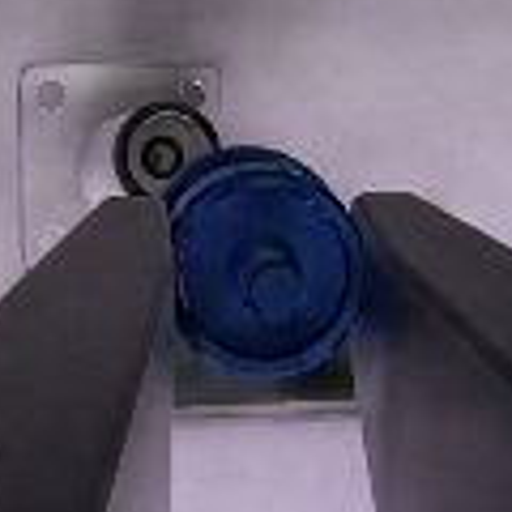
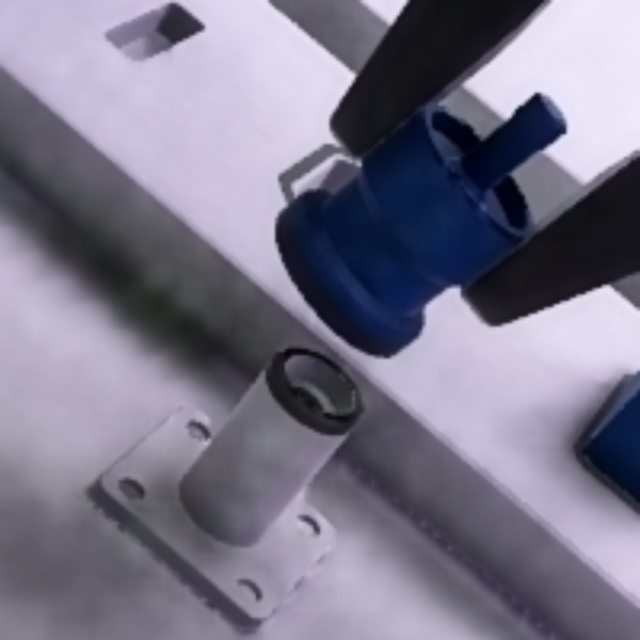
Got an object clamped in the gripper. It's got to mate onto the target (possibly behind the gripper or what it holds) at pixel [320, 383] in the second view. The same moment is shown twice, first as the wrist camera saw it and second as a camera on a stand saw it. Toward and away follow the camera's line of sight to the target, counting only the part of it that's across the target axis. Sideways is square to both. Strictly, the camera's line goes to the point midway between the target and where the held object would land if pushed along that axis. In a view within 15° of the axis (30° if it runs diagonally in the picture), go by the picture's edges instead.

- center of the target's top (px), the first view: x=170, y=155
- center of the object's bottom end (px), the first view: x=244, y=244
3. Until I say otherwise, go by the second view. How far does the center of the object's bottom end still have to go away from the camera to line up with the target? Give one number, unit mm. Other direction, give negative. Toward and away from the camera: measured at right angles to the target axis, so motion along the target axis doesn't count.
-7
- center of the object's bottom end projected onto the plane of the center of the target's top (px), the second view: x=310, y=318
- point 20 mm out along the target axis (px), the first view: x=251, y=135
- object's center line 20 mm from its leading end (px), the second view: x=534, y=126
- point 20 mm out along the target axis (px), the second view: x=471, y=192
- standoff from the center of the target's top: 4 mm
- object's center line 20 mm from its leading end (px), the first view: x=274, y=287
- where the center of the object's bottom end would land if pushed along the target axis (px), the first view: x=229, y=245
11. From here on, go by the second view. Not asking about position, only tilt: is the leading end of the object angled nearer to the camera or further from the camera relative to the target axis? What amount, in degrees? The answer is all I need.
nearer, 6.8 degrees
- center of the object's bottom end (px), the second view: x=334, y=285
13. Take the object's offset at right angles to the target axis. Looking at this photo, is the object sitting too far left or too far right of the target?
It's sitting too far left.
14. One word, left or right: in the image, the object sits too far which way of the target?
left
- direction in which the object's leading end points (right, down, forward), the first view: [0.00, 0.00, 1.00]
